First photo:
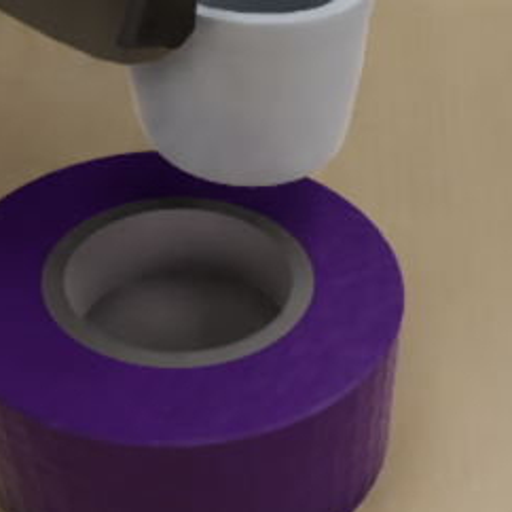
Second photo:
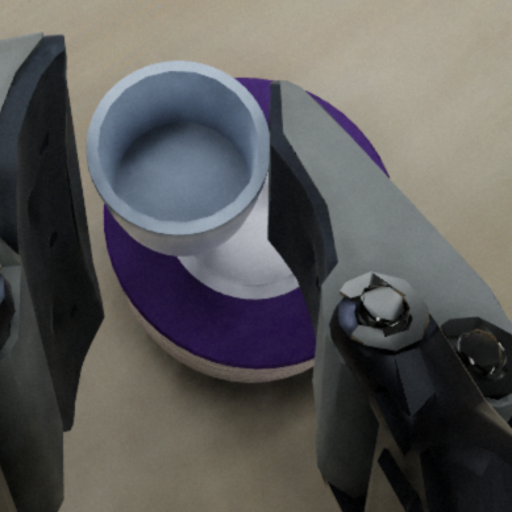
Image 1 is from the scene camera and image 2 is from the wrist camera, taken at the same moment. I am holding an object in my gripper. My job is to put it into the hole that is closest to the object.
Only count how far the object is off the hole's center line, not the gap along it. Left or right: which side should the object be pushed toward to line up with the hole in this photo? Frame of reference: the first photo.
left
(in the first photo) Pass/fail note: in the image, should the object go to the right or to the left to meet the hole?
To the left
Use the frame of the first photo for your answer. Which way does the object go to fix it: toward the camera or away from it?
Toward the camera, 9.6 mm.
